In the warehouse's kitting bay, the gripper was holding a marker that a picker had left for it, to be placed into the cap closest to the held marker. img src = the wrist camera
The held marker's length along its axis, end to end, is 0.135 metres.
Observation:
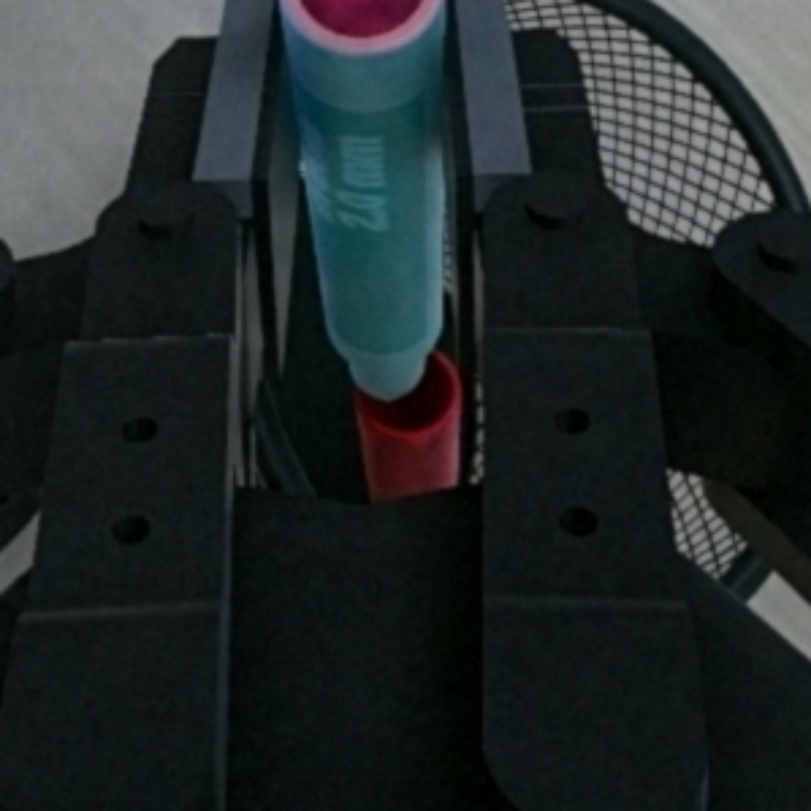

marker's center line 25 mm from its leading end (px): [385, 339]
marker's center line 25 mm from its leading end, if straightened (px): [382, 302]

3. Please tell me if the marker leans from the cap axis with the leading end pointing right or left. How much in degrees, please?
0.2° left
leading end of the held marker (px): [388, 390]
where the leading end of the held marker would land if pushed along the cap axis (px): [389, 401]

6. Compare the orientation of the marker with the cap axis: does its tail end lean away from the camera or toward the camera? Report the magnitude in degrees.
12.8° toward

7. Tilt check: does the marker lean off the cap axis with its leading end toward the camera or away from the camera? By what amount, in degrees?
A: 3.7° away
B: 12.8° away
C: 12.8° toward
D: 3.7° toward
B
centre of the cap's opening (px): [407, 389]
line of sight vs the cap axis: 29.0°
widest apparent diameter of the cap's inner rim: 89 px
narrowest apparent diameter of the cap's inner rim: 81 px
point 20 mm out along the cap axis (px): [403, 320]
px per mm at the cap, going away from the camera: 5.9
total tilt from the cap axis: 12.8°
